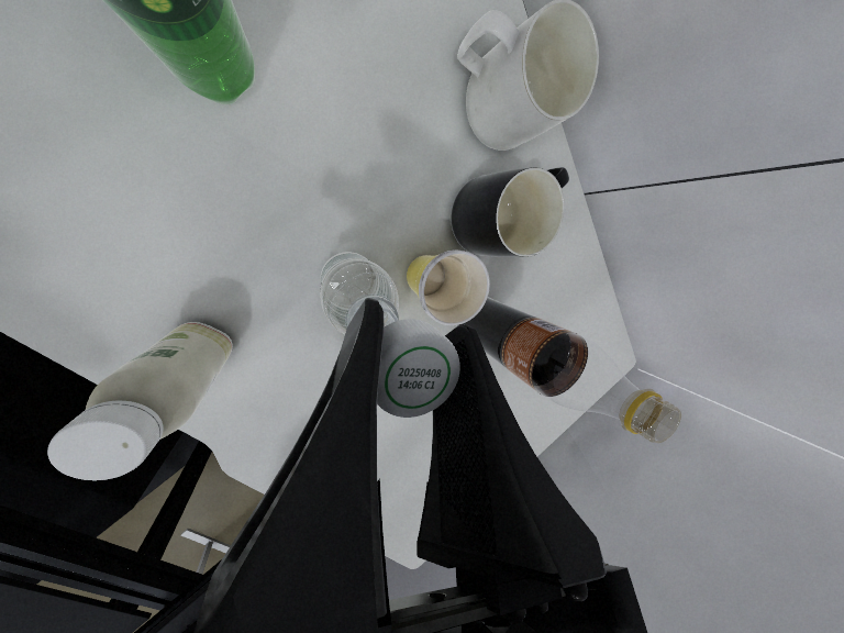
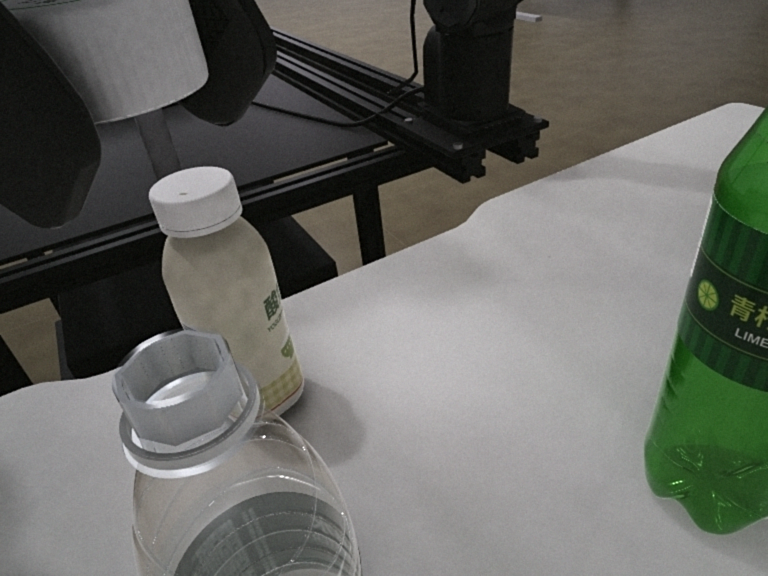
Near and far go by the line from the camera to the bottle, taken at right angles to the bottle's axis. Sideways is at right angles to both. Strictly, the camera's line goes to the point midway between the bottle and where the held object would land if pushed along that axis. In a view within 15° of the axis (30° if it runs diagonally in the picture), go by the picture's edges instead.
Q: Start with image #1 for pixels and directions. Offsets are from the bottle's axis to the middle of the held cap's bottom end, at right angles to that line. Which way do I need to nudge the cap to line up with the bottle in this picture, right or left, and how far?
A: Right, 0.7 mm
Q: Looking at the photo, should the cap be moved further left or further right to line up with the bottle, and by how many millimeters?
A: Further right, 0.7 mm
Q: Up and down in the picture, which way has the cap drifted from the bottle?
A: Up
